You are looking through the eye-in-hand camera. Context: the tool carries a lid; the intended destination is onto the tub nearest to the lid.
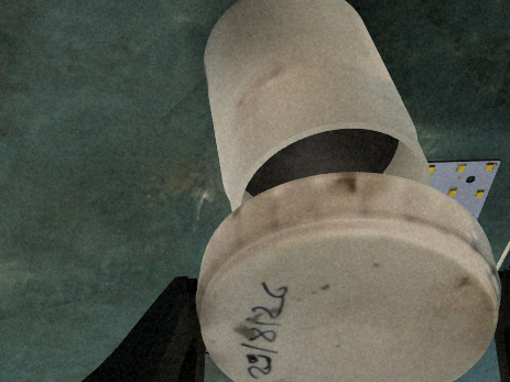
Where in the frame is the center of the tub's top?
x=334, y=201
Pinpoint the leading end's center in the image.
x=347, y=275
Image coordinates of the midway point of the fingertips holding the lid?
x=348, y=290
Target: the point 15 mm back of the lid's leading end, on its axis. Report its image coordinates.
x=350, y=333
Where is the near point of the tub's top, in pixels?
x=311, y=127
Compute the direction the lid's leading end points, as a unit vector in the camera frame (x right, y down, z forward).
[-0.05, -0.68, 0.73]
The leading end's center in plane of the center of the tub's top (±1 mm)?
no
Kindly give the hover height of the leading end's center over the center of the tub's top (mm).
35 mm
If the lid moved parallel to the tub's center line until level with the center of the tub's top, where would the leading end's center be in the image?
x=314, y=169
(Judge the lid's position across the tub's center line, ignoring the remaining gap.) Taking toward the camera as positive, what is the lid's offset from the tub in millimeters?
13 mm
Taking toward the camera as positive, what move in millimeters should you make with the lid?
-13 mm
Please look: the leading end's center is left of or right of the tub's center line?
left
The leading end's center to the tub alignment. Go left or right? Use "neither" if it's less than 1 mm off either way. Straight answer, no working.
right
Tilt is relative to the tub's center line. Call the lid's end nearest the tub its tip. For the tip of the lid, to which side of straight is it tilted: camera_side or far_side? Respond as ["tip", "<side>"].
["tip", "far_side"]
